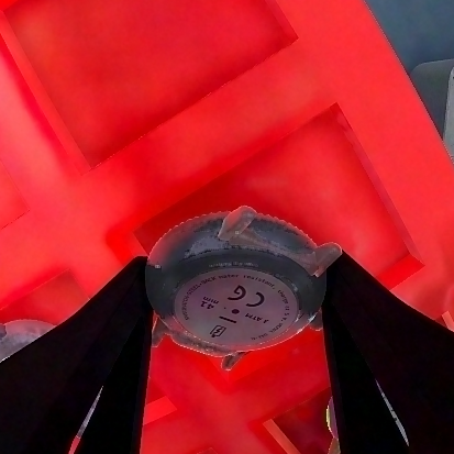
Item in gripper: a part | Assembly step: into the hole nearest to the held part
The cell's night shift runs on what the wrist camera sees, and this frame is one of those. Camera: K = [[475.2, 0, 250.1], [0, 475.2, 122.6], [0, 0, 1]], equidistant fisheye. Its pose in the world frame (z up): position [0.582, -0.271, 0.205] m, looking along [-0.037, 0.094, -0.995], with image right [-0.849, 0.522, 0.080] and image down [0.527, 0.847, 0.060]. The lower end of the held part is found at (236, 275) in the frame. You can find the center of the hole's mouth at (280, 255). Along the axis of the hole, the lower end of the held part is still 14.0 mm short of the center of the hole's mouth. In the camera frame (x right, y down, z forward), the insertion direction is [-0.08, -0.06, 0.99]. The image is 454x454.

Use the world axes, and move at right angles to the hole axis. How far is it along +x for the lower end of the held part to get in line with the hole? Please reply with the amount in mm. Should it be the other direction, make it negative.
-11

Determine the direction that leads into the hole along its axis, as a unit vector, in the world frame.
[0.00, 0.00, -1.00]

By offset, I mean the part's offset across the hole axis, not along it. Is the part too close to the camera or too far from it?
Too close

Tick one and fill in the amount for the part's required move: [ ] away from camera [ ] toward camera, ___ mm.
Away from camera, 3 mm

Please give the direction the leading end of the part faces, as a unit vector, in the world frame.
[-0.26, -0.32, -0.91]

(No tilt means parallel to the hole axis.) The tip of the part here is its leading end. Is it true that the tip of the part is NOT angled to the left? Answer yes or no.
yes

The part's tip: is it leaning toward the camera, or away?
toward

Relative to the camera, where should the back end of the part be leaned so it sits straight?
Toward the camera

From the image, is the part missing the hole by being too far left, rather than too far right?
Yes

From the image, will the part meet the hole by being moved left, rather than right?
No

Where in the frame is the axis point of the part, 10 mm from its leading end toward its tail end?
(235, 307)

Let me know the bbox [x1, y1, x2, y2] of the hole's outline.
[117, 101, 427, 384]

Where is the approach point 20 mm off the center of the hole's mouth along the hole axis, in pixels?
(292, 283)

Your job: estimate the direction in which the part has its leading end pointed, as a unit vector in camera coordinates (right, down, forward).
[-0.02, -0.46, 0.89]

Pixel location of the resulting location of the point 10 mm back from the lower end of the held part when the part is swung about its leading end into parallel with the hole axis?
(238, 292)

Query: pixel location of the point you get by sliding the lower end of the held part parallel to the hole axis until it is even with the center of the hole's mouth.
(233, 256)
